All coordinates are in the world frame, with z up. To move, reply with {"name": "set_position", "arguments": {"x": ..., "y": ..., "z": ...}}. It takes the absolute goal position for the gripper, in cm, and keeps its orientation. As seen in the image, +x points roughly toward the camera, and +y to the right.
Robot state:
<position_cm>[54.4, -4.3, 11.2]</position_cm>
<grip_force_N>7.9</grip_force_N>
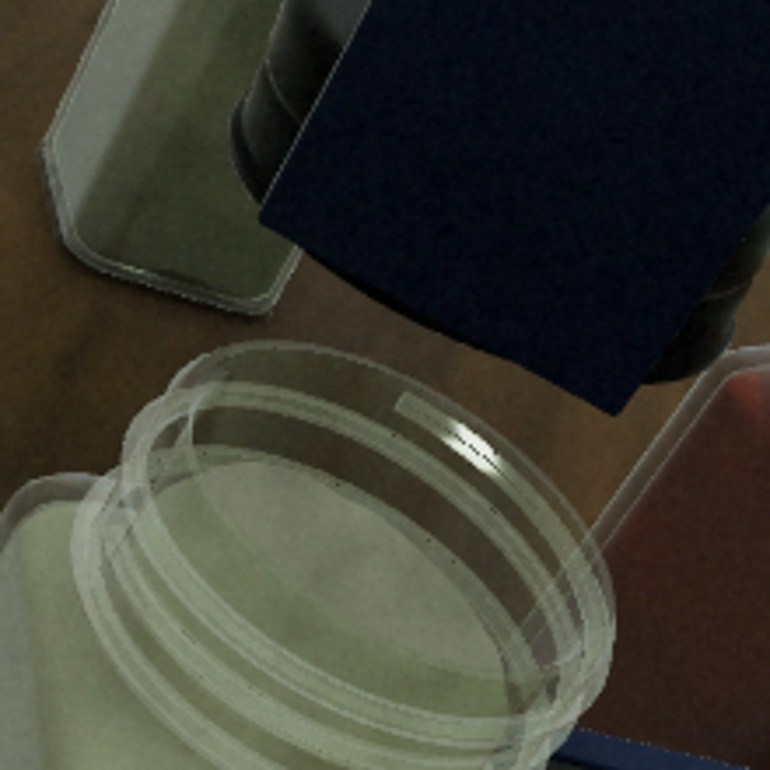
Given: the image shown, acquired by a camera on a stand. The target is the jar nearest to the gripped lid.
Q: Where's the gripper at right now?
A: [54.4, -4.3, 11.2]
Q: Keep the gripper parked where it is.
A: {"name": "set_position", "arguments": {"x": 54.4, "y": -4.3, "z": 11.2}}
